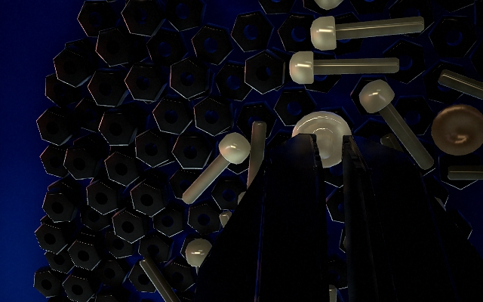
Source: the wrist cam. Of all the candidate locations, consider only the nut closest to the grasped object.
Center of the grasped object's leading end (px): x=321, y=138
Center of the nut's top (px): x=332, y=128
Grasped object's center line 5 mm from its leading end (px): x=322, y=150
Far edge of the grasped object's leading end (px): x=314, y=163
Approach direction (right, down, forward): [0.21, -0.31, 0.93]
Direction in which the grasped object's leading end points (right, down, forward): [0.06, -0.46, 0.89]
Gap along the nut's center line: 5 mm
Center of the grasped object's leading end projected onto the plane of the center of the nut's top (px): x=323, y=131
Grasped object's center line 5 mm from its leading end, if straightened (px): x=319, y=146
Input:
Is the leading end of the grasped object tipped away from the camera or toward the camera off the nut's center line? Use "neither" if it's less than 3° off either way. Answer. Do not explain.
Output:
Toward
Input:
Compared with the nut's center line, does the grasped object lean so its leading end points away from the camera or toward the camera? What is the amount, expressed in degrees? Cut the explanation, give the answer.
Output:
Toward, 7°
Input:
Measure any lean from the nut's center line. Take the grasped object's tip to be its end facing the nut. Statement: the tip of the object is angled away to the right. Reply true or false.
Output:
false
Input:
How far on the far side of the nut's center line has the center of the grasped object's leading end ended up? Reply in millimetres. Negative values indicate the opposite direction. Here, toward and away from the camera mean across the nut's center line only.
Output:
1
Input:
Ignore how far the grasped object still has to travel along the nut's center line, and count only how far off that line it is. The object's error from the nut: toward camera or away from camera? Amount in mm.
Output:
Away from camera, 1 mm.
